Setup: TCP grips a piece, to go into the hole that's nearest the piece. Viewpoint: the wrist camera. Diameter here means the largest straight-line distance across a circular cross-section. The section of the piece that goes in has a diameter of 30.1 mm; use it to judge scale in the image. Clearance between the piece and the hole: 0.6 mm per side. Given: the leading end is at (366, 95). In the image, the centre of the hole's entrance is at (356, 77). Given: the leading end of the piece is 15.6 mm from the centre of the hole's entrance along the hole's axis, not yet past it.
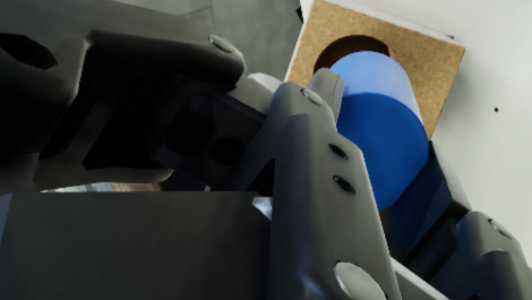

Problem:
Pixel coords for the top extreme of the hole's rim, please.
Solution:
(357, 33)

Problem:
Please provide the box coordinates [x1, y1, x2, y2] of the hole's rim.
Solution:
[312, 34, 400, 119]

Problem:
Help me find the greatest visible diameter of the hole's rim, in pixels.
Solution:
89

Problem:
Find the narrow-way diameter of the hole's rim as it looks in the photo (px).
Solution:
84

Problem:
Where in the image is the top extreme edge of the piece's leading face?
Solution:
(367, 50)

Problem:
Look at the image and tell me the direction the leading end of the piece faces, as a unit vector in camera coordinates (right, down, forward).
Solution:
[0.10, -0.19, 0.98]

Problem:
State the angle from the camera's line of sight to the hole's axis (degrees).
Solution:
13

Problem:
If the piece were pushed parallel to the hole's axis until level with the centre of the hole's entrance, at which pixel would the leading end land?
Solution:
(362, 84)

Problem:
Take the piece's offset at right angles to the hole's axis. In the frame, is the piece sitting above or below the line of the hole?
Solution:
Below

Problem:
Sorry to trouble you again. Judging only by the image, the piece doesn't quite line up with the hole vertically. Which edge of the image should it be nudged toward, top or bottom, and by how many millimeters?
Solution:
Top, 2.6 mm

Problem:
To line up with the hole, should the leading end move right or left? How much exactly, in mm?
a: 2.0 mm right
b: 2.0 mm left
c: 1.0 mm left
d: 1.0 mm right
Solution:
b

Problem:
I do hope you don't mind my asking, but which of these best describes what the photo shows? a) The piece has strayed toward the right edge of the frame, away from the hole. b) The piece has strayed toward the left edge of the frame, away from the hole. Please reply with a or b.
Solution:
a

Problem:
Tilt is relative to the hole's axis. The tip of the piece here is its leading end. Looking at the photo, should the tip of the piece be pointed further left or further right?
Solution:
It should be pointed further left.

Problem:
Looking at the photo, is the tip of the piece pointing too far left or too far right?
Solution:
It's pointing too far right.

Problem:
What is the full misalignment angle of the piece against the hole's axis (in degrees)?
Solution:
5
